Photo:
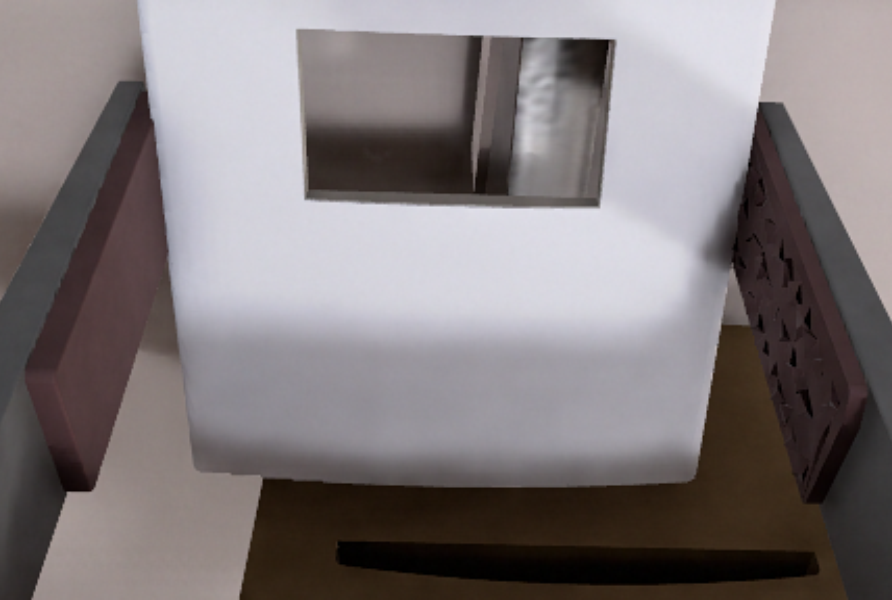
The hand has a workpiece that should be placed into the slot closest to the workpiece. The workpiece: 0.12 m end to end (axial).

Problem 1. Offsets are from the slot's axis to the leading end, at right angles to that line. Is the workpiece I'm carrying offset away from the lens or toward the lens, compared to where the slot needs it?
It's offset away from the lens.

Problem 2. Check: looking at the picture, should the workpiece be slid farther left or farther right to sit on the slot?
Farther right

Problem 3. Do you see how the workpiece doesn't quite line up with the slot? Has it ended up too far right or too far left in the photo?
It's ended up too far left.

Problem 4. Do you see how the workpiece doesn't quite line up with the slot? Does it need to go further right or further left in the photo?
It needs to go further right.

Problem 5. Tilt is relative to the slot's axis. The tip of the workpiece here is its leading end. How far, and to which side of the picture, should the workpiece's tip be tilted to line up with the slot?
2° to the left

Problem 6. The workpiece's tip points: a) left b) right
b

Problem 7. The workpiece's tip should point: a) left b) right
a

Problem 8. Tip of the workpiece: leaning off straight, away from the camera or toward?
Toward

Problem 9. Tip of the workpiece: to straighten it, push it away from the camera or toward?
Away

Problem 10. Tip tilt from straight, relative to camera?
10° toward the camera.
